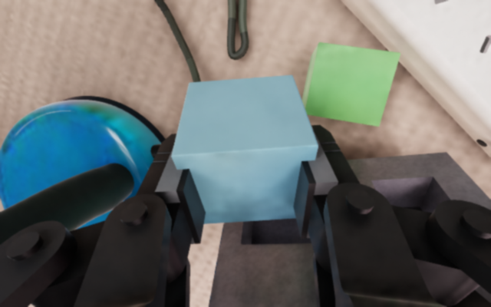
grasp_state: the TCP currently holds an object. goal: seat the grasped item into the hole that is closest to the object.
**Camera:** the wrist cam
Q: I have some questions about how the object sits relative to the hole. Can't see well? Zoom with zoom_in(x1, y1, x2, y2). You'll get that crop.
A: zoom_in(120, 27, 400, 307)
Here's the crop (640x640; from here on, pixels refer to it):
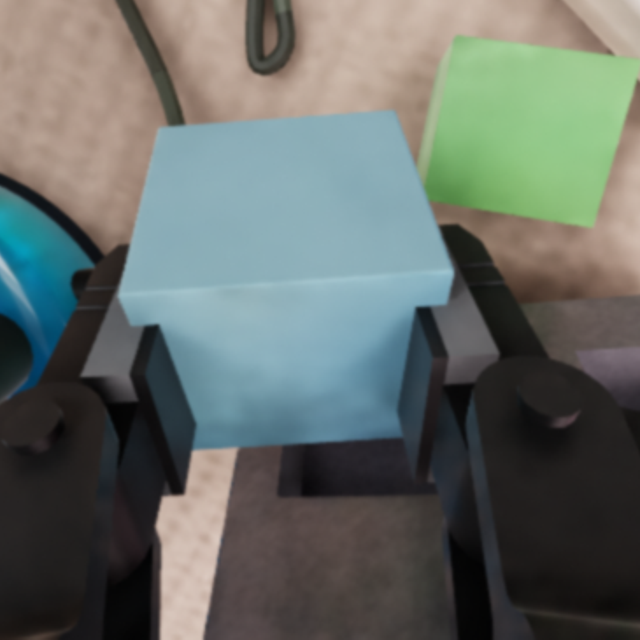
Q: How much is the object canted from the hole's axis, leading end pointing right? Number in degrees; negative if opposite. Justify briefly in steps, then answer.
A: Leading end at (295, 353)
30 mm back along its center line: (286, 220)
If it were straight, that would be at (258, 203)
The difference has a component of 26.1 px right
At about 7.32 px/mm, that's 26.1 / 7.32 = 3.6 mm
Its tail end leans asin(3.6 / 30) = 7° that way, so its leading end points left
So: -7
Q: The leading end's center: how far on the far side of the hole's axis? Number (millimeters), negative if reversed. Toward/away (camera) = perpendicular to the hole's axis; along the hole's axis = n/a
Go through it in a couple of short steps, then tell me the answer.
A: Leading end at (295, 353), hole at (377, 411)
Gap along the axis ≈ 21.5 mm
Pushed straight in, it lands at (314, 428)
Its miss has a component of 6.7 px toward the camera
Scale that way ≈ 4.1 px/mm
Offset = 6.7 / 4.1 = 1.6 mm
So: -1.6
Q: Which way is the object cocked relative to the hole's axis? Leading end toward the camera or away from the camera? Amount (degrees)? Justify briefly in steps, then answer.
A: Leading end at (295, 353)
30 mm back along its center line: (286, 220)
If it were straight, that would be at (258, 203)
The difference has a component of 18.2 px toward the camera
At about 3.64 px/mm, that's 18.2 / 3.64 = 5.0 mm
Its tail end leans asin(5.0 / 30) = 10° that way, so its leading end points away from the camera
So: away, 10°
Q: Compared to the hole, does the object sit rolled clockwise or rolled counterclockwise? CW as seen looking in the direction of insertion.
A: counterclockwise
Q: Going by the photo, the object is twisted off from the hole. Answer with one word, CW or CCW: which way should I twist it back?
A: CW
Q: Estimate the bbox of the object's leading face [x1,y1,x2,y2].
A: [186, 276, 416, 451]
